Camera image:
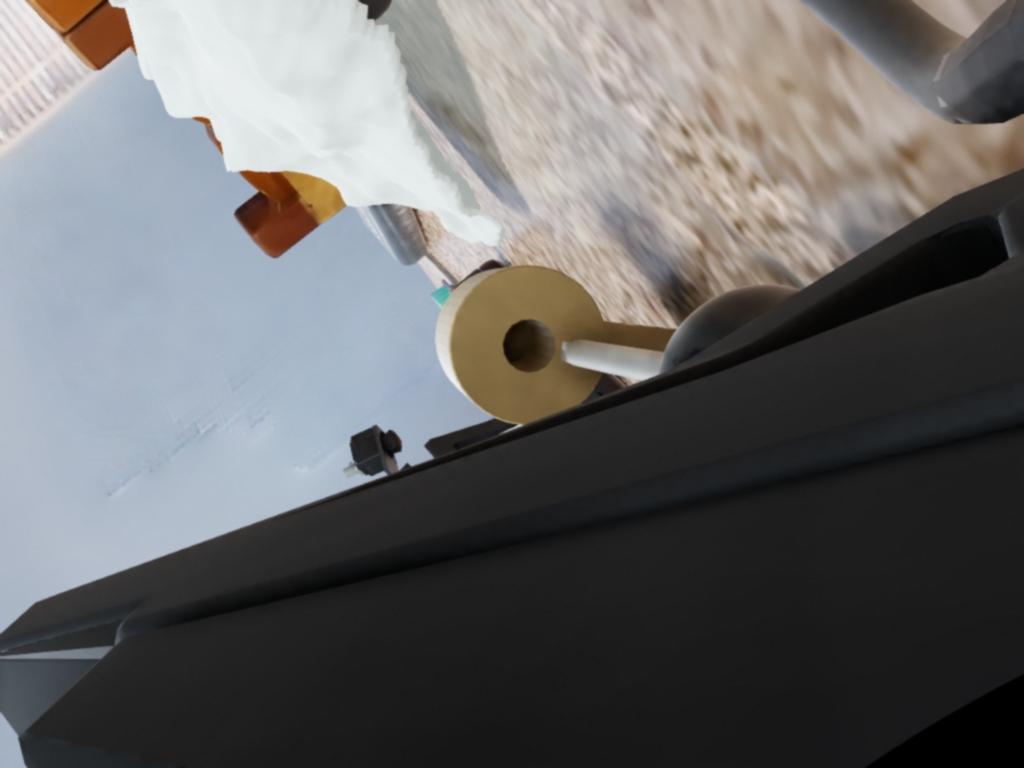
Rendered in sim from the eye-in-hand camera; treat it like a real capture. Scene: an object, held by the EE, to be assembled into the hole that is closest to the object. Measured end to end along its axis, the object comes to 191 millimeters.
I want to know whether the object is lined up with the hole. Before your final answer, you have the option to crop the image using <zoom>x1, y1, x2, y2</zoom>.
<zoom>450, 270, 670, 490</zoom>
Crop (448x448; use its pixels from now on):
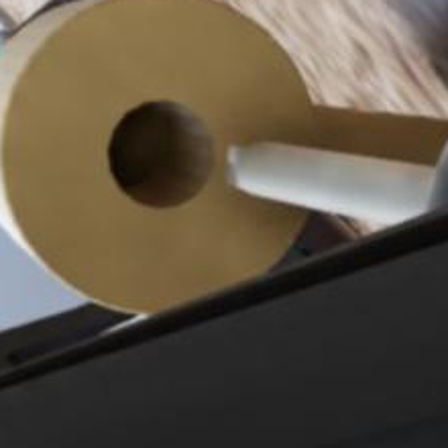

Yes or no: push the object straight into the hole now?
No. Swing the object's tail end 6° left, pivoting on its leading end. Move the object 6.6 mm left. Then push it straight in.
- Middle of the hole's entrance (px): [161, 154]
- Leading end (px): [232, 163]
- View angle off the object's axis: 17°
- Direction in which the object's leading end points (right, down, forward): [-0.24, -0.08, 0.97]

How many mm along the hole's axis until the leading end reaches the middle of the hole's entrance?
Hard to tell when looking along the axis: roughly 0 to 17 mm. A look from the side would help.
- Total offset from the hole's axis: 6.6 mm
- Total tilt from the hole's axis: 6°
